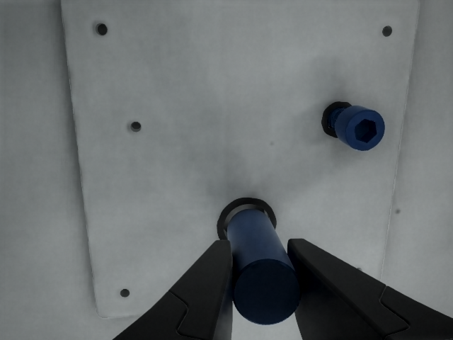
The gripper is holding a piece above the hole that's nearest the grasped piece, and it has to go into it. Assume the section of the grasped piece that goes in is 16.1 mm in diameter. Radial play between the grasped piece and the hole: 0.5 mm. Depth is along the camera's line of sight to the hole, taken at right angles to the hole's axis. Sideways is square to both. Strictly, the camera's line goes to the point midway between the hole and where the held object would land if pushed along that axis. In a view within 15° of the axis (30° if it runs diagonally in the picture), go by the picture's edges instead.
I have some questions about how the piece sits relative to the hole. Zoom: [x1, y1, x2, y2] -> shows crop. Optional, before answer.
[140, 110, 370, 340]
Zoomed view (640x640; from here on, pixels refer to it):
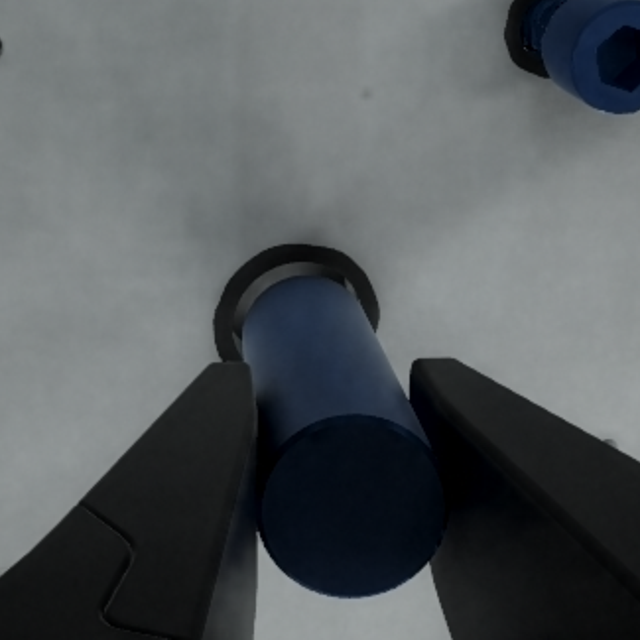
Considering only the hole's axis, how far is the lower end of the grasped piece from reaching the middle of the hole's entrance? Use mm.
4 mm
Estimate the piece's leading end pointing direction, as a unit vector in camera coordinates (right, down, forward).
[-0.02, -0.13, 0.99]
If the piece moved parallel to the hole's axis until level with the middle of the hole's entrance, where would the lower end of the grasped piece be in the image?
[298, 322]
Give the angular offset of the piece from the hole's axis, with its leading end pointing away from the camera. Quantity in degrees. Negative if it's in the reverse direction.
13
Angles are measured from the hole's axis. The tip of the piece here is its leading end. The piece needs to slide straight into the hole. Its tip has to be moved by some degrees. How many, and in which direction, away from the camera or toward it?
13 degrees, toward the camera.
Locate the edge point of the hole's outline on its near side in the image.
[271, 268]
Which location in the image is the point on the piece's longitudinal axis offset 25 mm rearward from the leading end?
[324, 403]
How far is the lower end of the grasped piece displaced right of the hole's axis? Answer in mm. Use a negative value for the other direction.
0
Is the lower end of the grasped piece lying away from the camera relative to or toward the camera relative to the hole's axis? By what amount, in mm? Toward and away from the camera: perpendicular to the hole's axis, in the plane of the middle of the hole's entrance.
0 mm
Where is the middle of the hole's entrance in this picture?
[297, 323]
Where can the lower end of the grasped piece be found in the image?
[305, 336]
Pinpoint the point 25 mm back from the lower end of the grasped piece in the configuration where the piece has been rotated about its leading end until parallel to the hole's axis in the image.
[357, 442]
